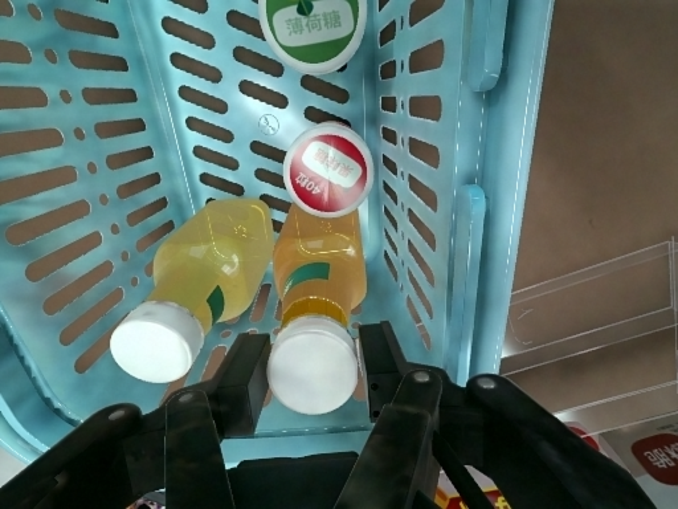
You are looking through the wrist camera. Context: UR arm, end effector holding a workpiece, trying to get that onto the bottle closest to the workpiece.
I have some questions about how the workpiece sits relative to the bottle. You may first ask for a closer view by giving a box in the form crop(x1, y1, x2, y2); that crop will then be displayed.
crop(260, 270, 400, 410)
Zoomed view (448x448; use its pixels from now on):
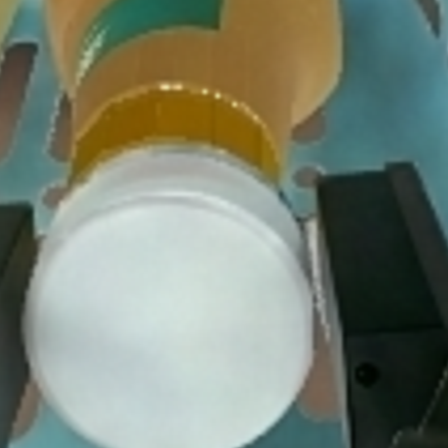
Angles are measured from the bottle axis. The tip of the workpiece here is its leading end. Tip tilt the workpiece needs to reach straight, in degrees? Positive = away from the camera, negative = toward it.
-15.0°
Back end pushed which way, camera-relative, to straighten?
Away from the camera.
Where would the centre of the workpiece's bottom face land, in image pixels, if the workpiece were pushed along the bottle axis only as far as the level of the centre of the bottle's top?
(179, 239)
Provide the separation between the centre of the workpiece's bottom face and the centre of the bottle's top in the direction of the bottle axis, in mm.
7.4
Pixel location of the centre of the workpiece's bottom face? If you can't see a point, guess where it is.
(176, 272)
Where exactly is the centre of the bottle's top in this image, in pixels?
(170, 229)
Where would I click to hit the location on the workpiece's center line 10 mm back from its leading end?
(172, 307)
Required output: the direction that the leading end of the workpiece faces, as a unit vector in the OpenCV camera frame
[-0.02, -0.17, 0.98]
